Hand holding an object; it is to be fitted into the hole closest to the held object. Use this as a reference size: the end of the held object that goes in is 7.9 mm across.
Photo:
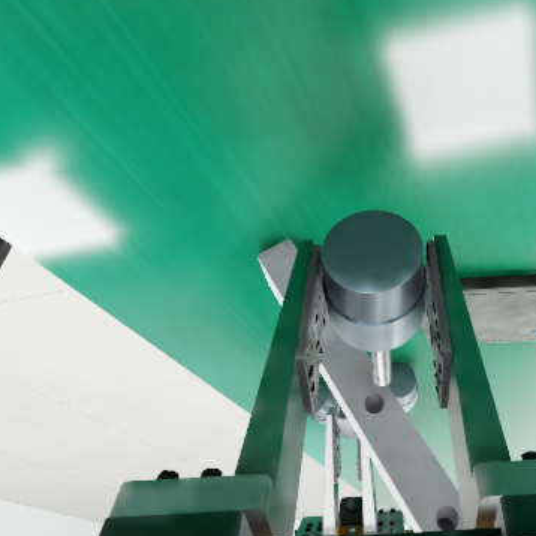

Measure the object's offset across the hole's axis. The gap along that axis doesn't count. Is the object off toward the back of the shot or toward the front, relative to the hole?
Toward the back

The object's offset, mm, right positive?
5.0 mm

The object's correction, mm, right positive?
-5.0 mm

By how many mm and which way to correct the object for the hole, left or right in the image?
5.0 mm left
